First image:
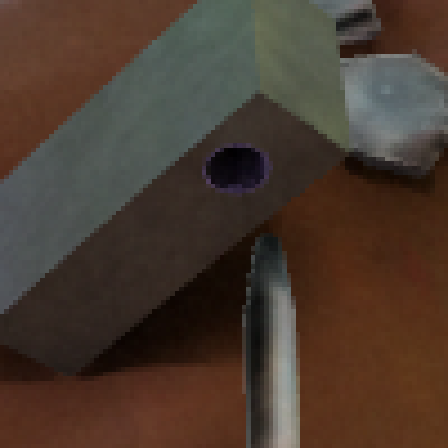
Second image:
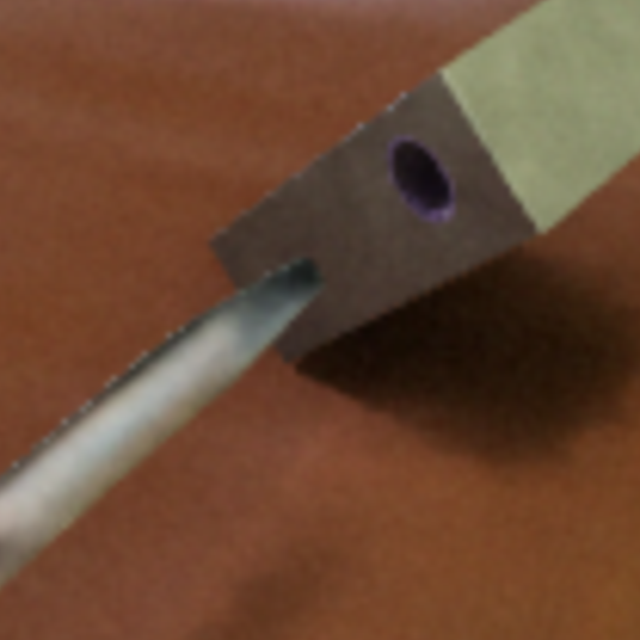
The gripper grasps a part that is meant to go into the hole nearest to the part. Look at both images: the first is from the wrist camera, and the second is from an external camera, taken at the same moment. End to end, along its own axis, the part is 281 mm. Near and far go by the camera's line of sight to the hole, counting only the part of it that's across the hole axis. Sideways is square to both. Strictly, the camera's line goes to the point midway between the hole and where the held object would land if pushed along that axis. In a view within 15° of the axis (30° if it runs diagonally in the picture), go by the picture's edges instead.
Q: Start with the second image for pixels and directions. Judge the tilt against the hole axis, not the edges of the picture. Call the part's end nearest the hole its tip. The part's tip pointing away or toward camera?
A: toward
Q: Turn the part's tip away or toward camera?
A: away
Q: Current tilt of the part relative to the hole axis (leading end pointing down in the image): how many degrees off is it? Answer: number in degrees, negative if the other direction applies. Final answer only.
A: -0.7
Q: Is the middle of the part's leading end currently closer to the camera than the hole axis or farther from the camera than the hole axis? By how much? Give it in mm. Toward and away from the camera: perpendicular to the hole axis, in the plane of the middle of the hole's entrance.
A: closer, 4.3 mm
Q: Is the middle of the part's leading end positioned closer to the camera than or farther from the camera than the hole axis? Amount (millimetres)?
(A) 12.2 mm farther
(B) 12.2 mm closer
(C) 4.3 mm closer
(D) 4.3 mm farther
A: C
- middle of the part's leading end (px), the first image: (267, 242)
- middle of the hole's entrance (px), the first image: (237, 169)
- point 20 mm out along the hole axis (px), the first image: (244, 275)
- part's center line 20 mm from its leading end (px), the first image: (275, 365)
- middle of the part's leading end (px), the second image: (311, 271)
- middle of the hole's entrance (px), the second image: (420, 180)
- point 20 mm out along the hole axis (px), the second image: (271, 299)
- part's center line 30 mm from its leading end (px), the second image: (54, 501)
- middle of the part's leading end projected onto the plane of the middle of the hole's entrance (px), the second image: (443, 167)
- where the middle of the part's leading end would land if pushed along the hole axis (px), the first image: (260, 150)
